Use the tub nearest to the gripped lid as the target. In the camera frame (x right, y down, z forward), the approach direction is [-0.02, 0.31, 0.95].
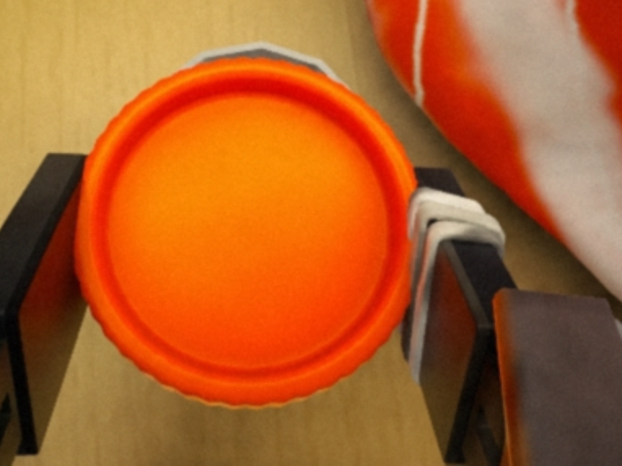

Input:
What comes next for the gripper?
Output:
Shift the gripped lid 1.2 mm right and 17.2 mm up in the image. Then push it straight on.
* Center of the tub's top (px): [254, 154]
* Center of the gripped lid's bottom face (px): [248, 231]
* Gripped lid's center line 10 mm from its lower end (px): [249, 215]
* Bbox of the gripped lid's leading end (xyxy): [79, 79, 414, 409]
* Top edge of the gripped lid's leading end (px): [248, 79]
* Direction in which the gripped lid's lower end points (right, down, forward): [-0.04, 0.33, 0.94]
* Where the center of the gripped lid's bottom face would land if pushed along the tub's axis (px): [247, 247]
